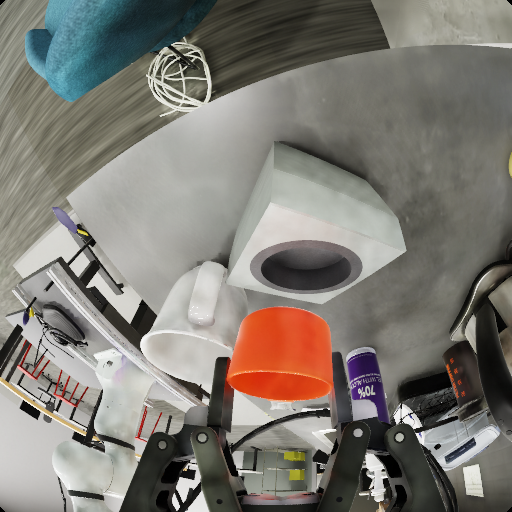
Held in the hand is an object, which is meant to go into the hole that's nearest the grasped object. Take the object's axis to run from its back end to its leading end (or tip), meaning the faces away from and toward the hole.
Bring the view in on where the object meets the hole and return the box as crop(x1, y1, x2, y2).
crop(110, 220, 370, 480)
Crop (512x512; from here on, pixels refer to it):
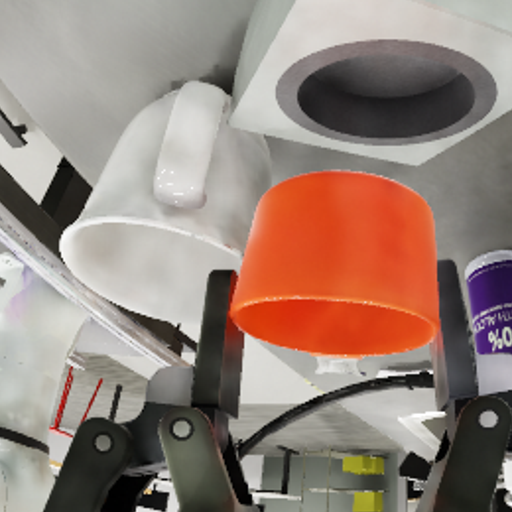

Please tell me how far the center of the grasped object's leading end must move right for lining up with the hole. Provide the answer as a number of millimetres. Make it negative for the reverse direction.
11.2

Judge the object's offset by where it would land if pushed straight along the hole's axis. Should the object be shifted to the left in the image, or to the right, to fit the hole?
It should be shifted to the right.

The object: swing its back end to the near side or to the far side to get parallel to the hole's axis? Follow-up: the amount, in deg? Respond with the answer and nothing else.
far side, 16°

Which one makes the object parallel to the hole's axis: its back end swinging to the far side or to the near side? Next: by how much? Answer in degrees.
far side, 16°
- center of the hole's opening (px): [386, 103]
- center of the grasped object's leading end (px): [345, 215]
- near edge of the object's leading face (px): [344, 166]
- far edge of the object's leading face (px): [345, 252]
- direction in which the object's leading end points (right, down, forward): [0.14, -0.69, 0.71]
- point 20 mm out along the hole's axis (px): [385, 163]
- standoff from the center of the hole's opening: 35.9 mm
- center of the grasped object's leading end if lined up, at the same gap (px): [384, 215]
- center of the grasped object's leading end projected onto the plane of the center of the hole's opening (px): [350, 105]
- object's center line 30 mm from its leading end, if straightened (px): [337, 319]
